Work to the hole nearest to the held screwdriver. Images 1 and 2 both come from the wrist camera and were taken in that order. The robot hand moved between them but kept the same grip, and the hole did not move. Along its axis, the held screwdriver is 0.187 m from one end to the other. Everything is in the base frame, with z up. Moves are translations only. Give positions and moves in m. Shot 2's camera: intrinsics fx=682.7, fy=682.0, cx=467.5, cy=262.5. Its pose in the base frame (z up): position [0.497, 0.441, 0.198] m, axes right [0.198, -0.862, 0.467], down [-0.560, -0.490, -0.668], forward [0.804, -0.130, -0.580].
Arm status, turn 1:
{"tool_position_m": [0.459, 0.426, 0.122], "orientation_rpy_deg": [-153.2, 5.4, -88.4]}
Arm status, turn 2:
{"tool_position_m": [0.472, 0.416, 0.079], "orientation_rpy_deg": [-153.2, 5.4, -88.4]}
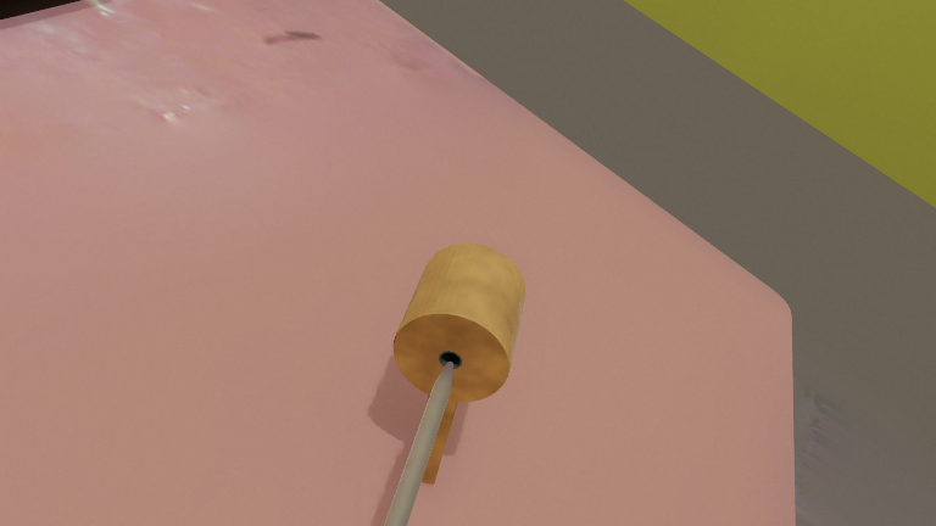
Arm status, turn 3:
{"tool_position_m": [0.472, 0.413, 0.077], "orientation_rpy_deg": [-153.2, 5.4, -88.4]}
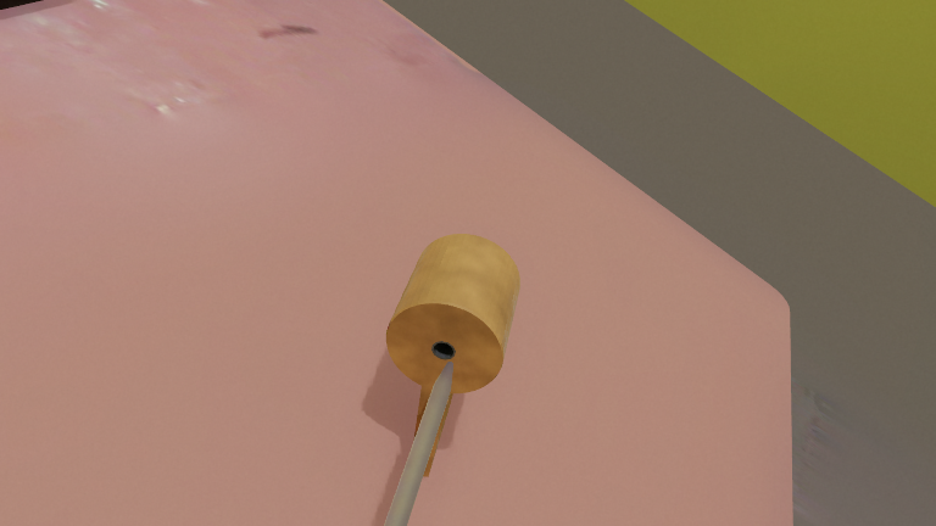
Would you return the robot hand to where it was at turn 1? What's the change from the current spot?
[-0.013, 0.013, 0.045]
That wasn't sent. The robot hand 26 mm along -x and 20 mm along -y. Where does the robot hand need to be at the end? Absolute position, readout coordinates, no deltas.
[0.446, 0.393, 0.077]
